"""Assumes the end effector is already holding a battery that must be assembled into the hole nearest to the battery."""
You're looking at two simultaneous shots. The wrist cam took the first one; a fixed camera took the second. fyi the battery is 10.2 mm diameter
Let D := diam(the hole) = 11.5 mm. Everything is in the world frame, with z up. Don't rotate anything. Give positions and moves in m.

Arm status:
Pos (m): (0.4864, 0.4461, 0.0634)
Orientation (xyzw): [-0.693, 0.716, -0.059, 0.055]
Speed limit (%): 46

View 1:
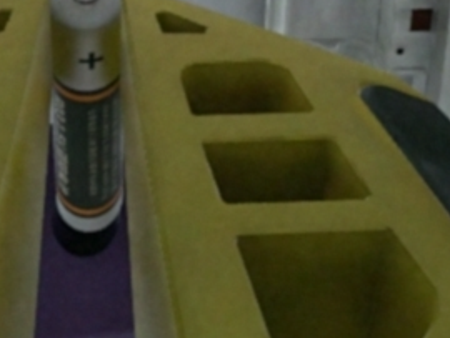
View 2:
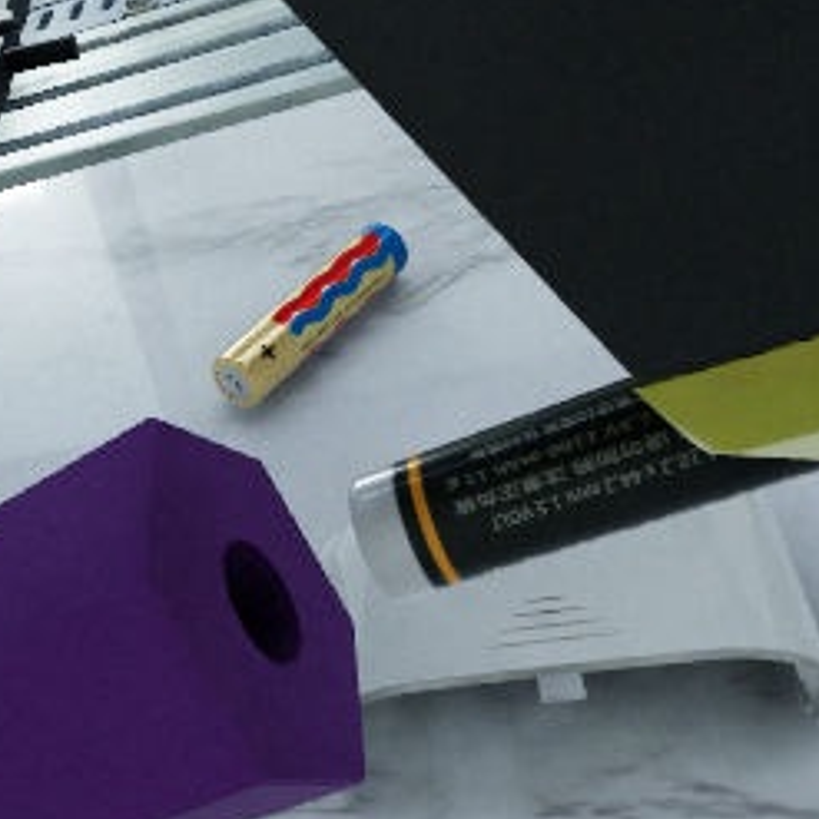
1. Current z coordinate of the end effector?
0.0634
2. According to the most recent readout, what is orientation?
[-0.693, 0.716, -0.059, 0.055]
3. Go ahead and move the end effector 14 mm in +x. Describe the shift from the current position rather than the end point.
(0.0140, 0.0000, 0.0000)
